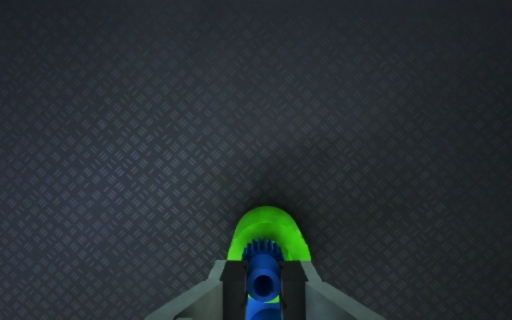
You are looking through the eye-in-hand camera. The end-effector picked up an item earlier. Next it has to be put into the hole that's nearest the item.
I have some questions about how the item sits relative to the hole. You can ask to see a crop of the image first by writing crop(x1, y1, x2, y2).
crop(200, 180, 340, 320)
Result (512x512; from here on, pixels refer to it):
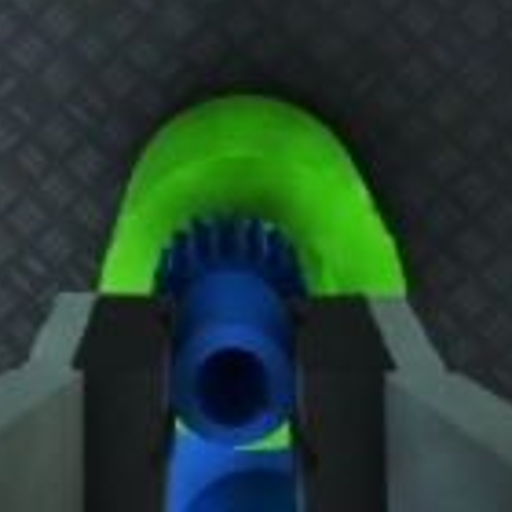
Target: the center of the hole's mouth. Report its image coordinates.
(252,303)
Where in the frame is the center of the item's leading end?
(229,281)
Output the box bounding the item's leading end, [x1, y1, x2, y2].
[154, 207, 304, 354]
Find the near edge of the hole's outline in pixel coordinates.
(248,221)
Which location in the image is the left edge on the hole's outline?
(168,306)
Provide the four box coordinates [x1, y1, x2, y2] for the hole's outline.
[168, 221, 336, 385]
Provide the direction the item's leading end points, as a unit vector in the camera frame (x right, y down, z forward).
[0.02, -0.03, 1.00]
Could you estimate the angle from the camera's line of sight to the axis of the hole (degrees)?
33.5
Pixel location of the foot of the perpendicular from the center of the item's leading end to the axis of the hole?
(254,331)
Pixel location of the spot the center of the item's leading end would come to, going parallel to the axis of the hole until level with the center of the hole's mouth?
(228,256)
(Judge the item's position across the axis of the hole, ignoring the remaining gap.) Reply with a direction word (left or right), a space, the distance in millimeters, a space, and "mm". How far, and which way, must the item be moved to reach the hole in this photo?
right 3.3 mm
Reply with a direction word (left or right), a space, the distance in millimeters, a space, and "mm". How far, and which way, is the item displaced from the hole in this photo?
left 3.3 mm
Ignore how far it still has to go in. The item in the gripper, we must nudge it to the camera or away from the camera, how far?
Away from the camera, 7.8 mm.
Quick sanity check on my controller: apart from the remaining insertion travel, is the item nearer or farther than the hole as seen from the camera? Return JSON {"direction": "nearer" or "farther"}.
{"direction": "nearer"}
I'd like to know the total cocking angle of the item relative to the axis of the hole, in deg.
0.5
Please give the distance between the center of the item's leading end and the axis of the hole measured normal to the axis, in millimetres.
8.5
